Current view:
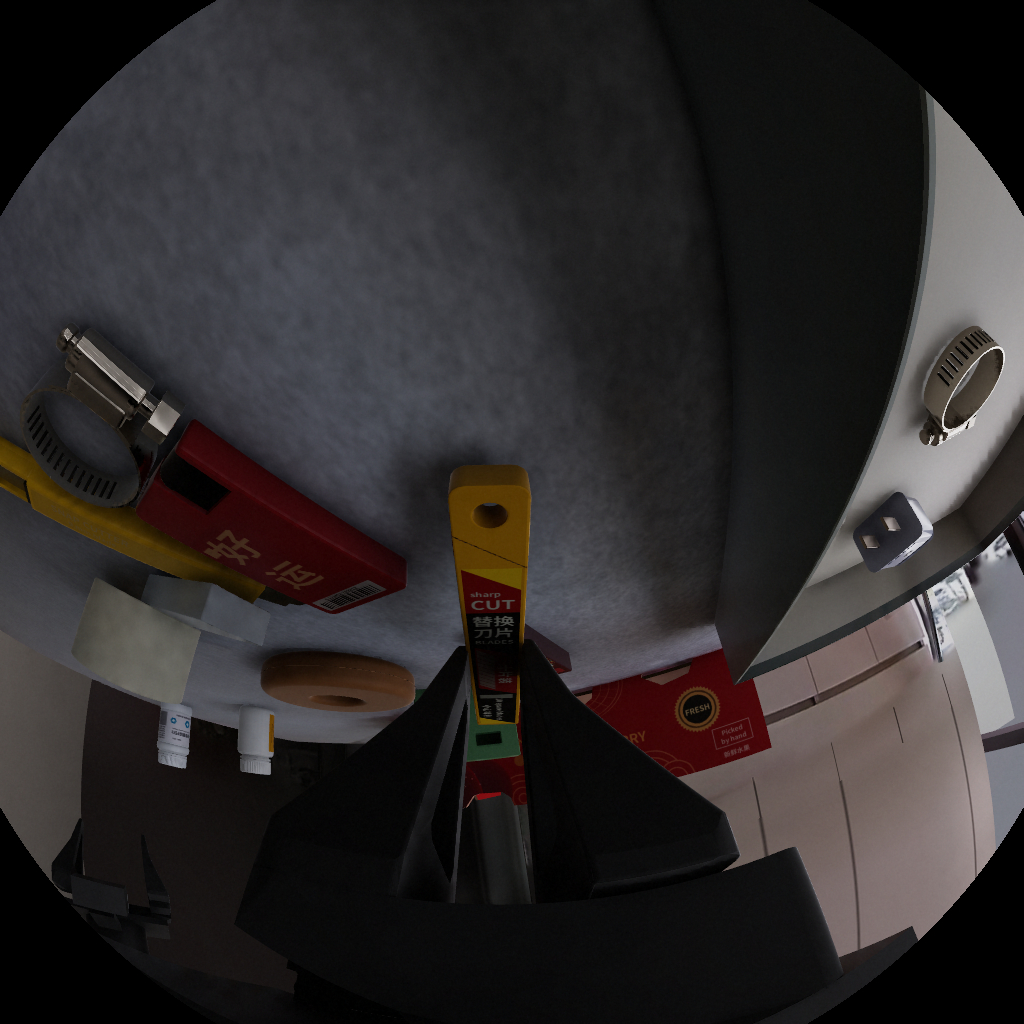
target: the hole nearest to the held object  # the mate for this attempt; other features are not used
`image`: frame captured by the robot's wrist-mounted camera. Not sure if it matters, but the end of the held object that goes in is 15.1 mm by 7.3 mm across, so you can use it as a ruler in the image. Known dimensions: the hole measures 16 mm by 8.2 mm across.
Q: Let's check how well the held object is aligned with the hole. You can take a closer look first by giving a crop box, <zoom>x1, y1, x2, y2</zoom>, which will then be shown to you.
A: <zoom>410, 640, 550, 780</zoom>
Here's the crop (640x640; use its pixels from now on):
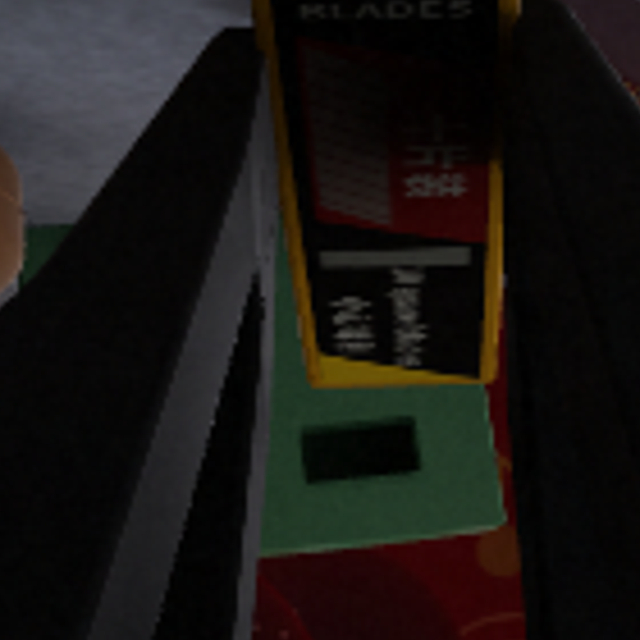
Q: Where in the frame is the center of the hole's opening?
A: (360, 449)
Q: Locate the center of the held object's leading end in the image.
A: (400, 348)
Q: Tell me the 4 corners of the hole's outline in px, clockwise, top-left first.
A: (298, 427), (414, 414), (422, 471), (305, 483)
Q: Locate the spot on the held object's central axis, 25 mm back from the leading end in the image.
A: (394, 213)
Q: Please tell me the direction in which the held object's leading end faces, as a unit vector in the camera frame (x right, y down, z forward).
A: [-0.01, 0.79, 0.62]
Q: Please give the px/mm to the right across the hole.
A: 7.3
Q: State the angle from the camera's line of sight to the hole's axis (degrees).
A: 5
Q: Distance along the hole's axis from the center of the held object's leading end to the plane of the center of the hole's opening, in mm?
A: Unclear from nearly end-on: probably 92 to 120 mm. A look from the side would settle it.
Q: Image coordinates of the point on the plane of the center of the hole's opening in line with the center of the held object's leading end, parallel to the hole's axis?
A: (360, 454)
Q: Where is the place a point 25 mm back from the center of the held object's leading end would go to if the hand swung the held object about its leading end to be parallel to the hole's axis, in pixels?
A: (418, 300)
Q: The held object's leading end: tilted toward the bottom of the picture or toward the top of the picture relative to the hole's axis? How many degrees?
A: 15° down
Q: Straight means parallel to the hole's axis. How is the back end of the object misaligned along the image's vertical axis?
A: Tilted up
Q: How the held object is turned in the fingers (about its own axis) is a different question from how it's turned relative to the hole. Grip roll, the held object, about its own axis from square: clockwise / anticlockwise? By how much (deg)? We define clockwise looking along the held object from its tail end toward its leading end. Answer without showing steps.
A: 2° anticlockwise
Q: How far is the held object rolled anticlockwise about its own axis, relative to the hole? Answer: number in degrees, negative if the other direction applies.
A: -6
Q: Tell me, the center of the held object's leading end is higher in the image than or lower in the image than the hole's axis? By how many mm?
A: 1 mm lower
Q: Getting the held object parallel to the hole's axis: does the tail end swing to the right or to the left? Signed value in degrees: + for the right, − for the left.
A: 4
